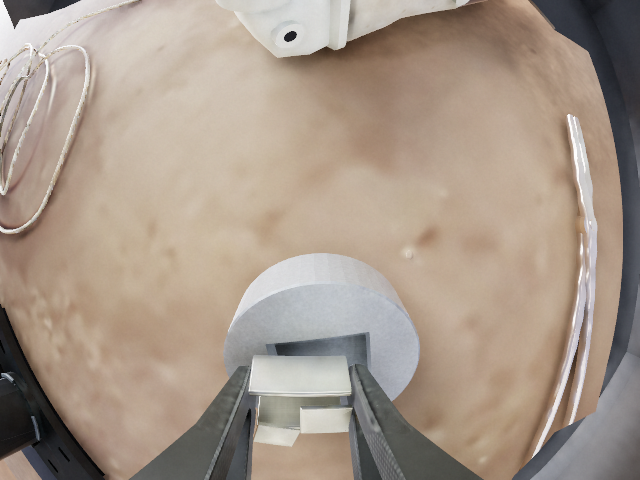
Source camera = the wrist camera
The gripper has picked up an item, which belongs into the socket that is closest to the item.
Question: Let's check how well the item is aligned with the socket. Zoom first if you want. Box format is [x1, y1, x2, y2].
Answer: [110, 220, 370, 480]
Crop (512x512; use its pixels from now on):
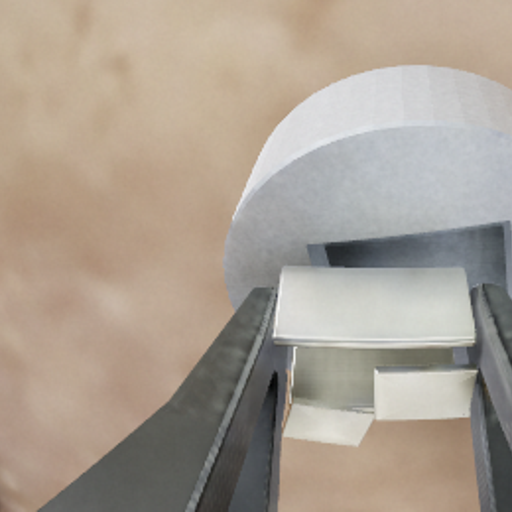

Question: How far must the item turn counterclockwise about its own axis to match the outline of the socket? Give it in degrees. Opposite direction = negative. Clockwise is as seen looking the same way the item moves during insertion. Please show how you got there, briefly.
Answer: Across its leading end, its midline runs from (289, 300) to (456, 301)
Matched to the socket, that would run from (292, 308) to (456, 292)
So it's rolled about 10° clockwise
Answer: 10

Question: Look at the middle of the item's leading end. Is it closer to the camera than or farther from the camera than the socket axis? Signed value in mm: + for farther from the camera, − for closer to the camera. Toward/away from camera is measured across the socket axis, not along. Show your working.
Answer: Leading end at (373, 302), socket at (418, 296)
Gap along the axis ≈ 2.3 mm
Pushed straight in, it lands at (373, 294)
Its miss has a component of 1.7 px closer to the camera
Scale that way ≈ 3.59 px/mm
Offset = 1.7 / 3.59 = 0.5 mm
Answer: -0.5

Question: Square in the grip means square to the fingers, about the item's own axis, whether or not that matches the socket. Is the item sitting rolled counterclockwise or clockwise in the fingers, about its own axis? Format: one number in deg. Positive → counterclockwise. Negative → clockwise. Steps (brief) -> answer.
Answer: Across its leading end, its midline runs from (289, 300) to (456, 301)
Square in the fingers, that would run from (289, 300) to (456, 300)
So it's rolled about 0°
Answer: 0

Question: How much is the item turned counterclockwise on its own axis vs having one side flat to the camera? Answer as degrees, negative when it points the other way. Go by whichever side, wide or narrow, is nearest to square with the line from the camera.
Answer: 0

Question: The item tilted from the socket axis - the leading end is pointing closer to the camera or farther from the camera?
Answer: Closer

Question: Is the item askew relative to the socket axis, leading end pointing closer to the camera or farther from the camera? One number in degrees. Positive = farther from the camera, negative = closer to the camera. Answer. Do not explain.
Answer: -8
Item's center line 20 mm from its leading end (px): (374, 392)
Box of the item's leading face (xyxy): [283, 259, 463, 334]
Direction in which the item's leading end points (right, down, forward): [-0.06, -0.45, 0.89]
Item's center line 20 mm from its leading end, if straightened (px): (369, 383)
